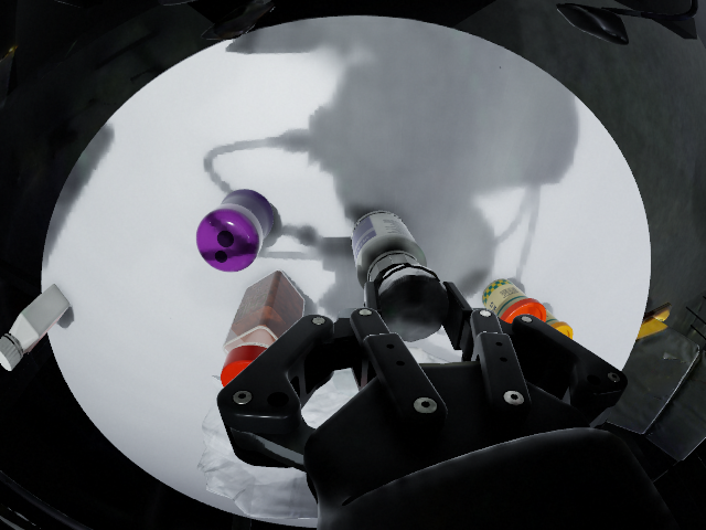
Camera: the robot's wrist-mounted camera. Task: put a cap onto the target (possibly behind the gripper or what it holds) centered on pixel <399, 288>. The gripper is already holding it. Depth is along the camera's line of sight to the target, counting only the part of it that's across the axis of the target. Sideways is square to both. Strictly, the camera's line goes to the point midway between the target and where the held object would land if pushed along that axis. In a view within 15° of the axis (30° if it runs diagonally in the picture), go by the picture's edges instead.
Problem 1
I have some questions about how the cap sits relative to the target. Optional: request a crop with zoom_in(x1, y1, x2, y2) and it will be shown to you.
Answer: zoom_in(330, 230, 450, 350)
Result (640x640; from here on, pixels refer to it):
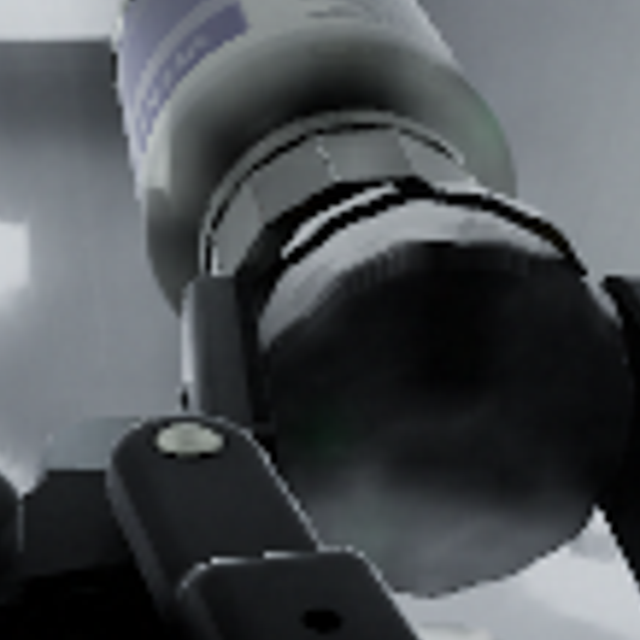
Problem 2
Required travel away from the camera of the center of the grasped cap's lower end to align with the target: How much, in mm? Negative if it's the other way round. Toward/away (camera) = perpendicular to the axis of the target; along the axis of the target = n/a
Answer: 0.3
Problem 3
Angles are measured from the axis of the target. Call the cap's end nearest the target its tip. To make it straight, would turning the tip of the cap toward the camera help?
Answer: Yes
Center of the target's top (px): [372, 312]
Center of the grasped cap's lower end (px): [421, 365]
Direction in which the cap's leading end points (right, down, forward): [0.00, -0.29, 0.96]
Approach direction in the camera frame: [-0.07, -0.45, 0.89]
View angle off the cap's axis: 25.5°
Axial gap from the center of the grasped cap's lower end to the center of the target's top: 13.1 mm
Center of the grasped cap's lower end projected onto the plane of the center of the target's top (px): [393, 300]
